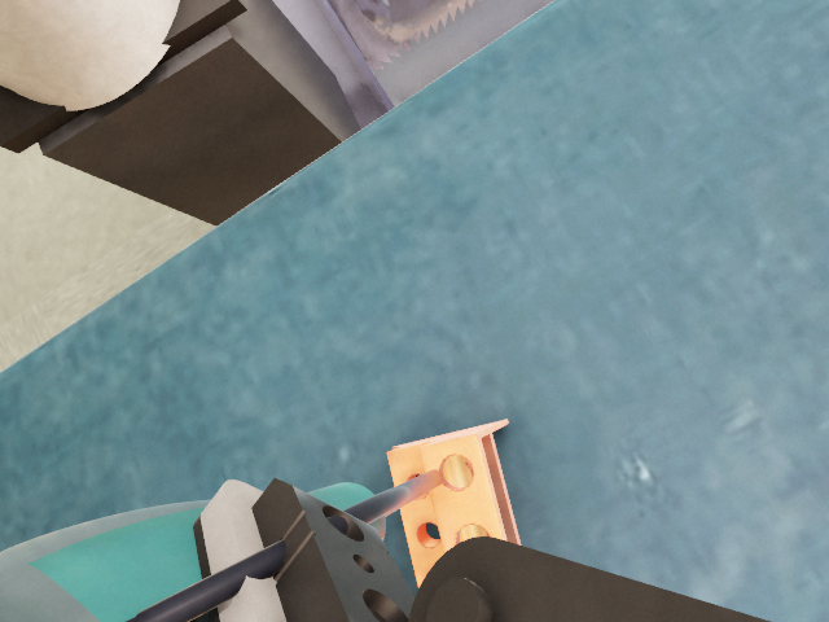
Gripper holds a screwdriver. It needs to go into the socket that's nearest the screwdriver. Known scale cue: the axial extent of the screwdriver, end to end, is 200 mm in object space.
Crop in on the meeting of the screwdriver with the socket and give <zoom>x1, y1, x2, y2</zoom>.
<zoom>390, 410, 520, 540</zoom>
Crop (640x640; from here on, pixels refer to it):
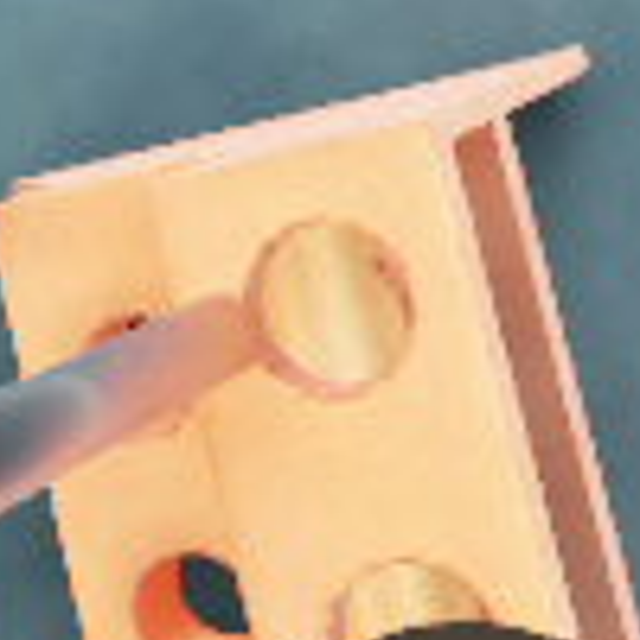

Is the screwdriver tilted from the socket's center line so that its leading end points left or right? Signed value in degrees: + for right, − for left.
1

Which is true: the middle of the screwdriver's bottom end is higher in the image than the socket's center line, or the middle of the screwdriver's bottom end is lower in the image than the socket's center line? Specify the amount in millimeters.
higher, 0.1 mm

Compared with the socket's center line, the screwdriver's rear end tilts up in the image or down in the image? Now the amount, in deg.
up, 1°
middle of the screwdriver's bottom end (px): (250, 321)
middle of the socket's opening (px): (326, 310)
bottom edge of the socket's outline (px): (326, 396)
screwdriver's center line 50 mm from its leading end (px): (57, 419)
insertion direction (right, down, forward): [0.24, 0.09, 0.97]
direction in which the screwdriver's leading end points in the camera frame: [0.26, 0.11, 0.96]

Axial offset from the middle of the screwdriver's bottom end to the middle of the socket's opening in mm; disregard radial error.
Can't tell exactly from nearly end-on: about 1 to 28 mm. A look from the side would help.
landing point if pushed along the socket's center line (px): (273, 306)
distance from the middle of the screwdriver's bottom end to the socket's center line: 3.9 mm
